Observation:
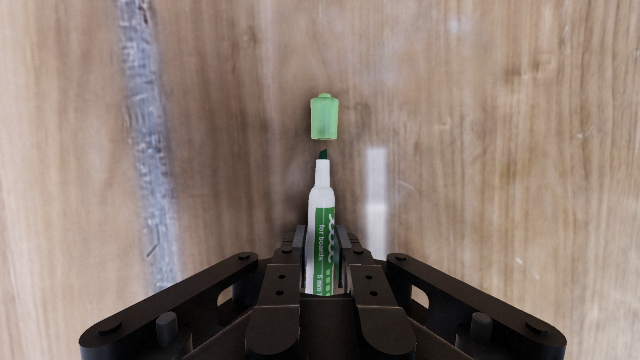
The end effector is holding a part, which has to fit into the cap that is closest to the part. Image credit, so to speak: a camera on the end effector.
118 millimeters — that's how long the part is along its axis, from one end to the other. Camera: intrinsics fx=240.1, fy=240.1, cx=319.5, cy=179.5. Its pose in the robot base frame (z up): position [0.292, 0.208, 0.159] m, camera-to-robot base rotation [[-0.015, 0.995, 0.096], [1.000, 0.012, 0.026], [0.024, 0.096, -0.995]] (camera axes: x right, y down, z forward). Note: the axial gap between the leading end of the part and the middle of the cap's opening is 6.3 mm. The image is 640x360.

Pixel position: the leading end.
(324, 148)
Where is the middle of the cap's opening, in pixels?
(324, 138)
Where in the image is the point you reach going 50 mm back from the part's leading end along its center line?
(322, 228)
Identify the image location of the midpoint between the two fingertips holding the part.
(320, 243)
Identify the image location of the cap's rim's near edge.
(324, 137)
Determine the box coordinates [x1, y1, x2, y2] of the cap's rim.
[316, 137, 331, 139]
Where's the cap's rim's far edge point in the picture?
(324, 139)
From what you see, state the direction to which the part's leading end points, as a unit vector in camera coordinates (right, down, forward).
[0.03, -1.00, -0.08]
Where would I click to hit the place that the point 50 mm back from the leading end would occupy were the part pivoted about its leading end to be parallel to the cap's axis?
(323, 228)
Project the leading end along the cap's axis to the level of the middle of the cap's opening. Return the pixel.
(324, 138)
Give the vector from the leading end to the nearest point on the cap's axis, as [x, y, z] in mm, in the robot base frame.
[0.0, -0.3, -2.2]
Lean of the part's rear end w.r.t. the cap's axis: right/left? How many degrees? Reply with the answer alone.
left, 1°
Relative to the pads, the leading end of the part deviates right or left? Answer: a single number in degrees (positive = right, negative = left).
+1
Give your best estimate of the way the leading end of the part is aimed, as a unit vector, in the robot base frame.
[-1.00, 0.01, -0.02]
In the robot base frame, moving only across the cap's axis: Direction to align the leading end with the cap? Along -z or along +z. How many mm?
Can't tell exactly from this view: probably between 13.0 mm -z and 15.0 mm +z. A closer look or another angle would help.
